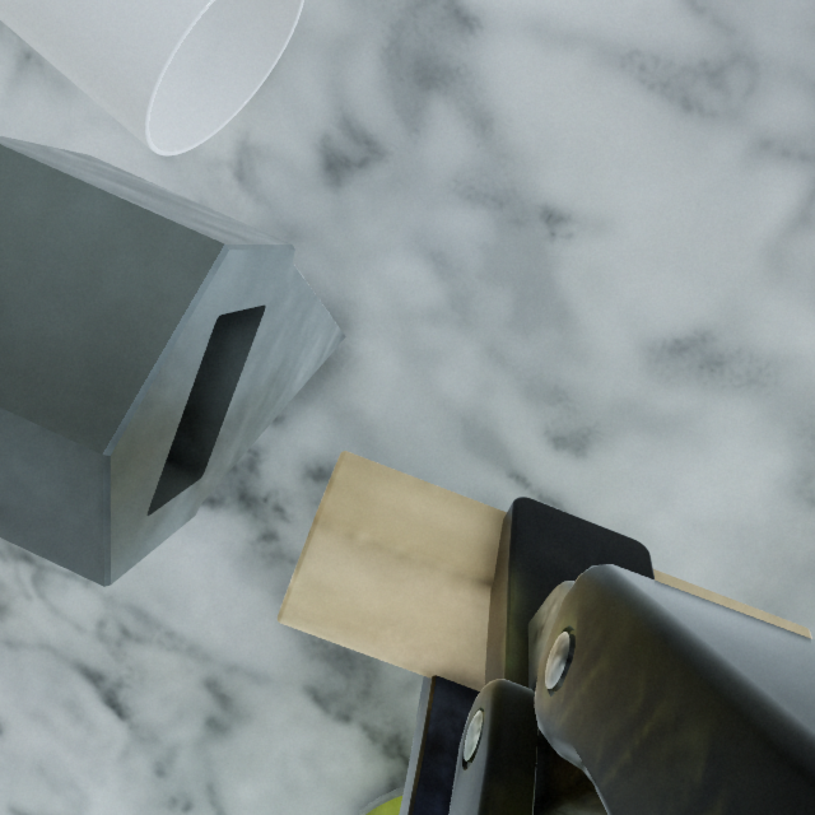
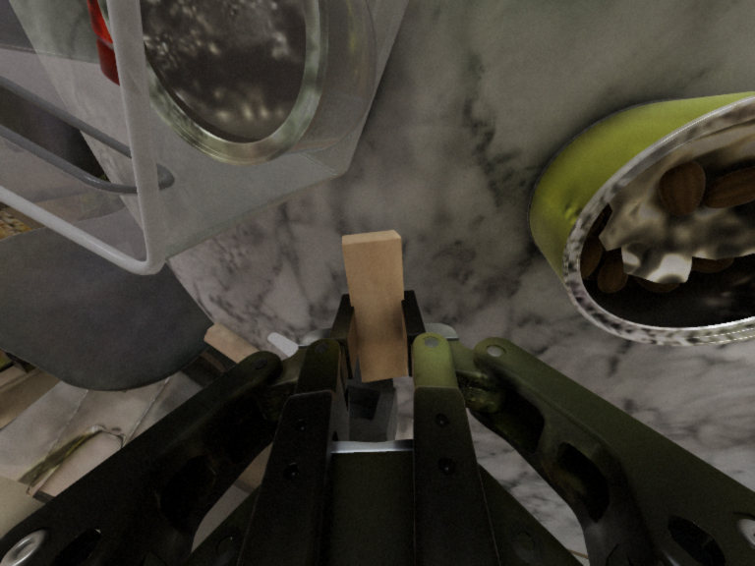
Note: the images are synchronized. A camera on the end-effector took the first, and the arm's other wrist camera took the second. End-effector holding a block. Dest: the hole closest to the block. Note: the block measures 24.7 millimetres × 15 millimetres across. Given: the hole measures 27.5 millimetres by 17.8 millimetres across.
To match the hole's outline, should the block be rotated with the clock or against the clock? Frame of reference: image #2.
with
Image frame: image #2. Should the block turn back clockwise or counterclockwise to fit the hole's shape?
clockwise
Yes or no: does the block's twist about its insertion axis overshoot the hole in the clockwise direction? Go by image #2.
No
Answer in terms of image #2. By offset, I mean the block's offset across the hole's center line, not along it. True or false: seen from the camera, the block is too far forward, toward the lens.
False
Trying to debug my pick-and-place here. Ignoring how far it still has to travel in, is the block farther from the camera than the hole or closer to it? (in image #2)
Farther
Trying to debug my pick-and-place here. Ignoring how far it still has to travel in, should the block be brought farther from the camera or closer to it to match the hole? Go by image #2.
Closer
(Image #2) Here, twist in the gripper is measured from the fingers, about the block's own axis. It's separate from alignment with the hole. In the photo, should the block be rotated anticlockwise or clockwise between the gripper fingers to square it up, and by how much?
It should be rotated 8° clockwise between the fingers.
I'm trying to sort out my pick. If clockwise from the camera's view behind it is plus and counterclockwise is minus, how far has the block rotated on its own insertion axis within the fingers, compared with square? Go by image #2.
-8°
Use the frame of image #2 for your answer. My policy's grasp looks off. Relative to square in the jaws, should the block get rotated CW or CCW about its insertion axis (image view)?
CW
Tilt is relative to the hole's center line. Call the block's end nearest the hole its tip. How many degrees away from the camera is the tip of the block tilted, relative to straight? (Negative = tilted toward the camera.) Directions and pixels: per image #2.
-6°
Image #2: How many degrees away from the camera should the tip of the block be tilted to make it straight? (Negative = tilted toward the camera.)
6°
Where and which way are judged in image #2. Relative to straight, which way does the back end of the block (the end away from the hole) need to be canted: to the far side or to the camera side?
Camera side
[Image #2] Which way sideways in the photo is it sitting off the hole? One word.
right
